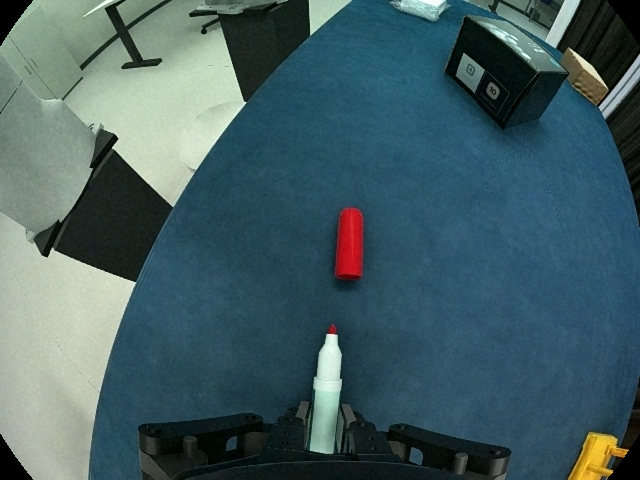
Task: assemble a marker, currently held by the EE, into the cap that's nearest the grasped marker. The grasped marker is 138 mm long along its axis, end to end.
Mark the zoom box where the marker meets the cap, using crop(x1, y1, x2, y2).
crop(280, 260, 410, 390)
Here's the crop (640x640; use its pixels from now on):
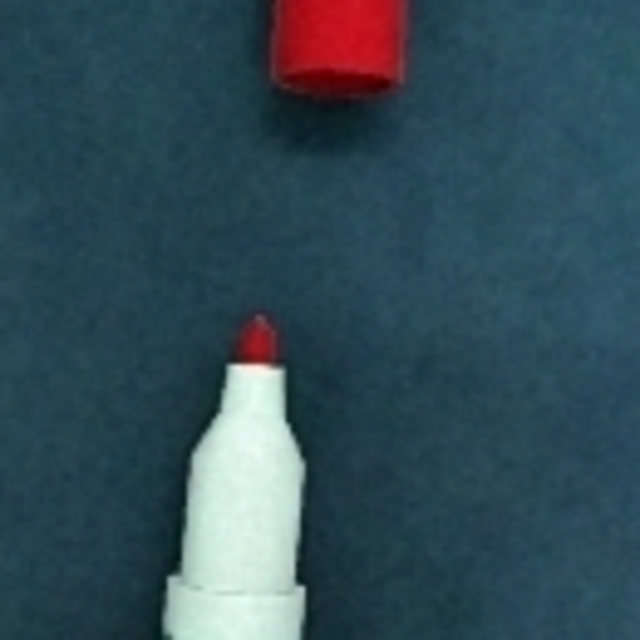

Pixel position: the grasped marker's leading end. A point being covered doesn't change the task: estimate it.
x=260, y=315

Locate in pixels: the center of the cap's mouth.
x=336, y=83

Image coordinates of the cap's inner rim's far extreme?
x=334, y=94

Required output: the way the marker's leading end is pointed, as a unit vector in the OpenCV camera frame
[0.09, -0.93, 0.37]

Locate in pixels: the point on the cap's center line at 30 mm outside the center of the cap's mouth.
x=321, y=317

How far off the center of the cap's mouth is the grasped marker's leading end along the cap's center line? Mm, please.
30 mm

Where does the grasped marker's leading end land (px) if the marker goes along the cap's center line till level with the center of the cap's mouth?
x=277, y=82

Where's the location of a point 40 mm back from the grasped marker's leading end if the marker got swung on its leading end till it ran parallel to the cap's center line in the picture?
x=234, y=623

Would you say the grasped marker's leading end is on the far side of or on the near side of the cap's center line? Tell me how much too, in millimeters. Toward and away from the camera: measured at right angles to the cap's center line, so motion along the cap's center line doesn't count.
Can't tell exactly from this view: probably between 6 mm to the near side and 7 mm to the far side. I'd look again from closer, or from another side.

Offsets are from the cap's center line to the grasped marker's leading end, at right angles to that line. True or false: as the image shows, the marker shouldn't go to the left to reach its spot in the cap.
True

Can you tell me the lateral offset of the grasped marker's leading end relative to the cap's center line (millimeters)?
8 mm
